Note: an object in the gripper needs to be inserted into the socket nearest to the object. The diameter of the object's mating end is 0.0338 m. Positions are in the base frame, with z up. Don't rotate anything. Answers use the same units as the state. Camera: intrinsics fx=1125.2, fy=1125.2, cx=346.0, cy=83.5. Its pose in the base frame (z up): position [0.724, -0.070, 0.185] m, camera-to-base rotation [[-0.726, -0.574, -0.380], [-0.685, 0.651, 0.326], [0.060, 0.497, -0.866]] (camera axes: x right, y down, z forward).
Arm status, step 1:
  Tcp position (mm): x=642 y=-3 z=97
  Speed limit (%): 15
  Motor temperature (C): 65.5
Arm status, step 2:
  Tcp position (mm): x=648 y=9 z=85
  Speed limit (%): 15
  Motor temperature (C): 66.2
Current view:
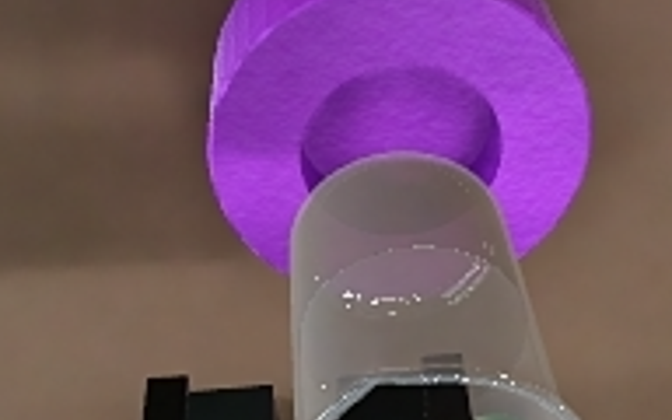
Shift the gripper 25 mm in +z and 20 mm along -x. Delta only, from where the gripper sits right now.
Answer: x=-20 y=0 z=25
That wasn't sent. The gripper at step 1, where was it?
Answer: x=642 y=-3 z=97
